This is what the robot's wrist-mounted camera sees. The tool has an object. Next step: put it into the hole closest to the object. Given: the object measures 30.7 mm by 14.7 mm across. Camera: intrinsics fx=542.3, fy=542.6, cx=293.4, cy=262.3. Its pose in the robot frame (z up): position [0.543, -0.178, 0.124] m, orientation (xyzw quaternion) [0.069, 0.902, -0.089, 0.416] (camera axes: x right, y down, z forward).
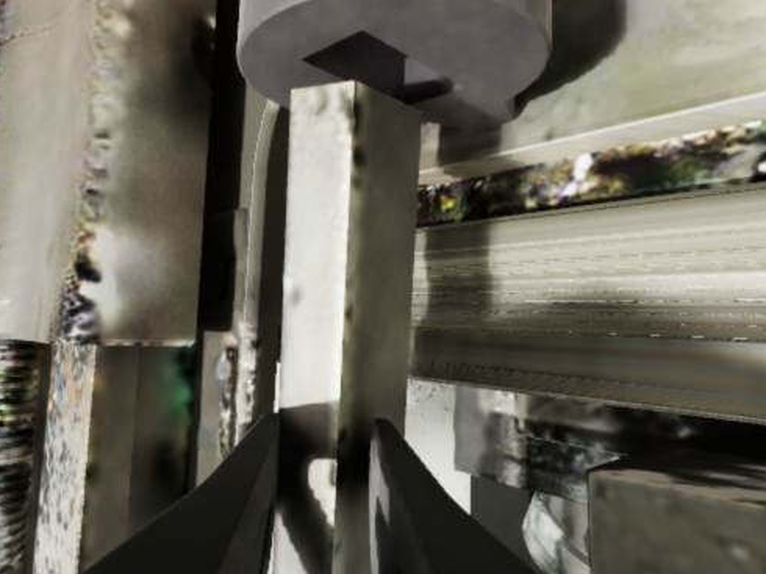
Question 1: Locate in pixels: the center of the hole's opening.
x=386, y=74
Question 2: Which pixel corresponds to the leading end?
x=361, y=100
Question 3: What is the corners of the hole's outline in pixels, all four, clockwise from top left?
x=300, y=59, x=362, y=30, x=465, y=87, x=403, y=107
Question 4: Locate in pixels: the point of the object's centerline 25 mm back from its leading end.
x=355, y=220
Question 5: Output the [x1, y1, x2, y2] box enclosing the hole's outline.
[300, 30, 465, 107]
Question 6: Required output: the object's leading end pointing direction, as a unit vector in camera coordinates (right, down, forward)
[0.04, -1.00, -0.07]
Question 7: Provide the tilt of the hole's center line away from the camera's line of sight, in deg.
65
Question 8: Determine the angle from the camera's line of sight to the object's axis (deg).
77
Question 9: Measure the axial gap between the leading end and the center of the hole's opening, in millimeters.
4.8
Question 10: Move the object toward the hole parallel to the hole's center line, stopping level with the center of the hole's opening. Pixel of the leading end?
x=362, y=78
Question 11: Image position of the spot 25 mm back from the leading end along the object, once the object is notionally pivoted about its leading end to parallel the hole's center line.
x=355, y=218
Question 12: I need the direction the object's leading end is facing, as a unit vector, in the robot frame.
[-0.27, -0.95, 0.12]
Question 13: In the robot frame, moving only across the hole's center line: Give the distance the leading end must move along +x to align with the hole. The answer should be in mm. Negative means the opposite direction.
-4.9
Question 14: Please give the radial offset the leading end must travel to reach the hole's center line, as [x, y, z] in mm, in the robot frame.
[-4.9, 0.8, -1.7]
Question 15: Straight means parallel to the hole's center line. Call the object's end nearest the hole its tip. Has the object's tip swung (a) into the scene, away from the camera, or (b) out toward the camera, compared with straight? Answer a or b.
b
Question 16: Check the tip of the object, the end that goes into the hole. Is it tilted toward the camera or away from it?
Toward the camera
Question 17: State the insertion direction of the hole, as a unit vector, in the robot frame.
[-0.17, -0.99, 0.00]
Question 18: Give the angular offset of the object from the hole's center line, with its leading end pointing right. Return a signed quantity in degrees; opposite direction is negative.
0
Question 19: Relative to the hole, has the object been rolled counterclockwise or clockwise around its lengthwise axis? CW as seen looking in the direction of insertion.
Clockwise
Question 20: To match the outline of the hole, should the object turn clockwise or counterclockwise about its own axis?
Counterclockwise
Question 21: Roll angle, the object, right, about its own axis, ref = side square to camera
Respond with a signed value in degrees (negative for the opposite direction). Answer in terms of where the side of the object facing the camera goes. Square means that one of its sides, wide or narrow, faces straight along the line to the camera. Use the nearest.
-30
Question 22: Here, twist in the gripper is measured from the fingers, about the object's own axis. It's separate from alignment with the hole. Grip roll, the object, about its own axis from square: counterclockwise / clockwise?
Counterclockwise
